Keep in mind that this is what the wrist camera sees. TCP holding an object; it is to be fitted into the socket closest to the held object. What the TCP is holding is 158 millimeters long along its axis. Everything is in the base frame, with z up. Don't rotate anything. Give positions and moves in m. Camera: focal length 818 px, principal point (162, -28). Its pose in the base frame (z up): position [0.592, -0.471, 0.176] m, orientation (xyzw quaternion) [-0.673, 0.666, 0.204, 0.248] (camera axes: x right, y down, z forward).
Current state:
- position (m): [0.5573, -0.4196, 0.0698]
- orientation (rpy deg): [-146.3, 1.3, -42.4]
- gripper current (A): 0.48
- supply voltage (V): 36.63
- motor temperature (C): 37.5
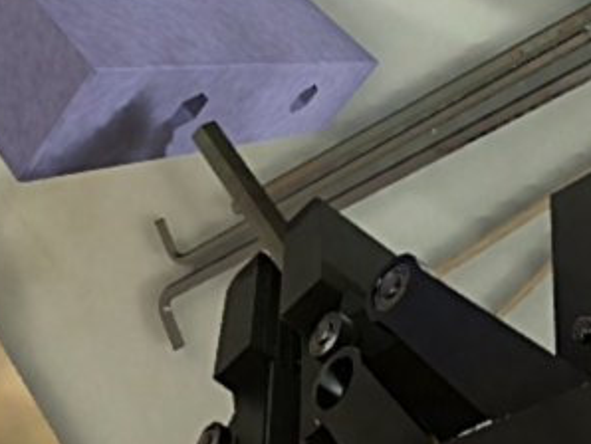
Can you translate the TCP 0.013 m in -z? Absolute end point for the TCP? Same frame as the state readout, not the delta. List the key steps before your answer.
Now at [0.5573, -0.4196, 0.0698]
Move by [0.0000, 0.0000, -0.0130]
x: 0.5573 + 0.0000 = 0.5573
y: -0.4196 + 0.0000 = -0.4196
z: 0.0698 - 0.0130 = 0.0568
So: [0.5573, -0.4196, 0.0568]
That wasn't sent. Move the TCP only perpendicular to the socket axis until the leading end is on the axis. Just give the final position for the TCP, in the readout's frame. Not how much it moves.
[0.5552, -0.4179, 0.0644]
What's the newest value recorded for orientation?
[-146.3, 1.3, -42.4]
